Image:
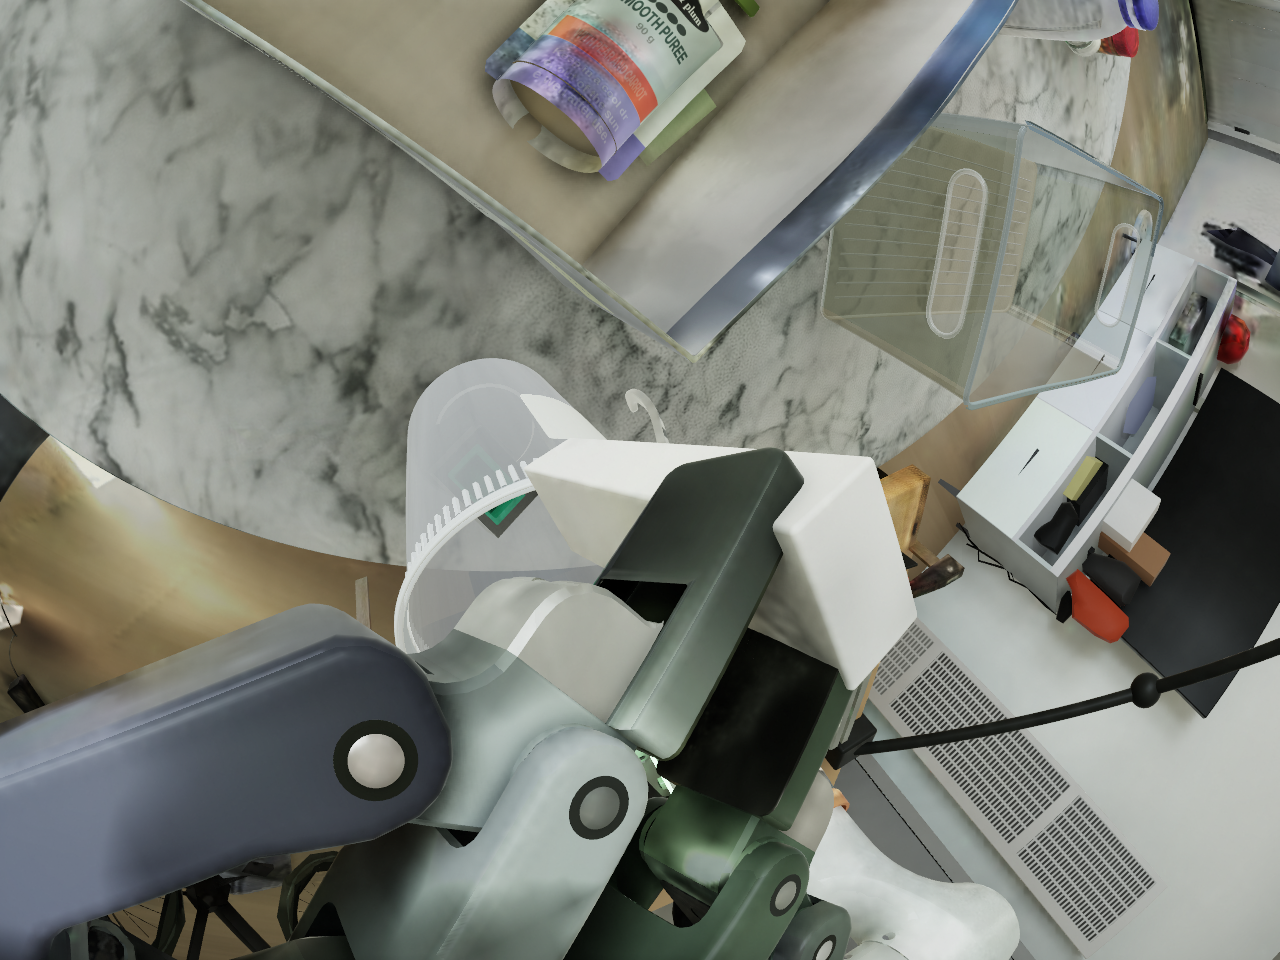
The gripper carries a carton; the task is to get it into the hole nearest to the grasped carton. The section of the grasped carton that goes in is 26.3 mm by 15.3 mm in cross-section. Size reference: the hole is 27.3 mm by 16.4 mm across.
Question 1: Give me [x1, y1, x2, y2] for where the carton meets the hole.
[340, 340, 710, 710]
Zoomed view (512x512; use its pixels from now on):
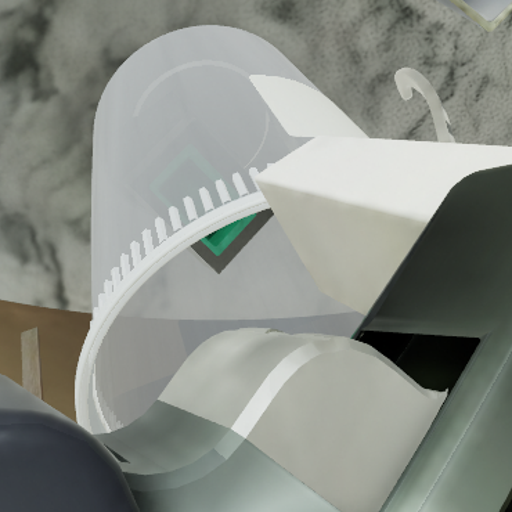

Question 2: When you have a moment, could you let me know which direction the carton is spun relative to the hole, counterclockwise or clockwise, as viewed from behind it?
Clockwise

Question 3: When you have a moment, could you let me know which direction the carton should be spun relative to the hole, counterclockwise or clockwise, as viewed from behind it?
Counterclockwise

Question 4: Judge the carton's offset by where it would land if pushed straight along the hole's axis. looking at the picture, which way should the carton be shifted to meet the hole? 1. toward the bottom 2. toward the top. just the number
1

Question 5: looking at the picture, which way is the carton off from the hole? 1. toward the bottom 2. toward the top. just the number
2
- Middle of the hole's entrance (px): (203, 200)
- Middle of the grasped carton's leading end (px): (319, 214)
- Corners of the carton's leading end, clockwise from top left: (251, 177), (319, 134), (382, 248), (320, 293)
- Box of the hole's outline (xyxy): [157, 152, 249, 247]
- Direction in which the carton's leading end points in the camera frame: [-0.47, -0.08, 0.88]

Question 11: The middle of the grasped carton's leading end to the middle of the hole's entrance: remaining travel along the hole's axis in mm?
Unclear when looking along the axis: roughly 101 to 128 mm. A look from the side would settle it.
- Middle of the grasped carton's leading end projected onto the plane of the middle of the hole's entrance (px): (187, 184)
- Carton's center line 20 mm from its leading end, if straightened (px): (365, 224)
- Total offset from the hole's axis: 7 mm
